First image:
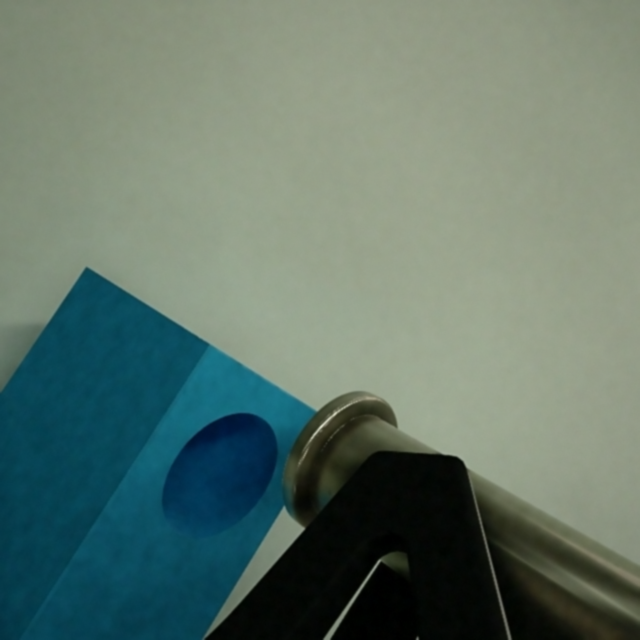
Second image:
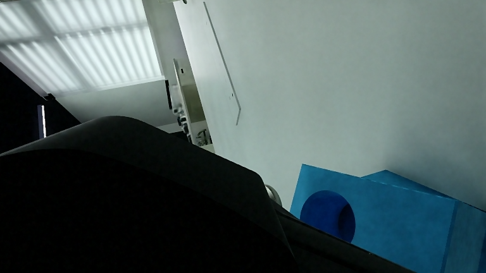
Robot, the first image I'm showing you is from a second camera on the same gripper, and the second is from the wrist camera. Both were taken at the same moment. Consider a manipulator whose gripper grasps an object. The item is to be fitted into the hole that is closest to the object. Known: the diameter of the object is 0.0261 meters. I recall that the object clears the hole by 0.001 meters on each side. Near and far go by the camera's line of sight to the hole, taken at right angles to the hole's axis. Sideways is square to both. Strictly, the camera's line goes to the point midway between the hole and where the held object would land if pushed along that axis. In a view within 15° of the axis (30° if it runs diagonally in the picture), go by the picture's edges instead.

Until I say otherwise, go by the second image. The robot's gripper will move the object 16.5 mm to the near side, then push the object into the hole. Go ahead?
Yes. It's already straight, so go ahead.
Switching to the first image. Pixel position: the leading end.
(336, 457)
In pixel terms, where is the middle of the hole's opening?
(223, 476)
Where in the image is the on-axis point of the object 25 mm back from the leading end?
(448, 530)
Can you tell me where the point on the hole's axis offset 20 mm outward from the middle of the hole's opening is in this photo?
(285, 528)
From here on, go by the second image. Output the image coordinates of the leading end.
(260, 213)
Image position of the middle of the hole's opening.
(325, 221)
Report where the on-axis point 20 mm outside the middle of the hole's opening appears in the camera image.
(297, 218)
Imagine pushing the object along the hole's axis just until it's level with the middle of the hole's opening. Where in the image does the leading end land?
(295, 218)
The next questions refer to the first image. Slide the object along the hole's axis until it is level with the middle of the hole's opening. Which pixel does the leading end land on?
(254, 401)
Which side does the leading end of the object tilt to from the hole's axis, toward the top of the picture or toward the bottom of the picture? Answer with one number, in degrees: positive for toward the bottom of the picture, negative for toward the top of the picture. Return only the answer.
+1
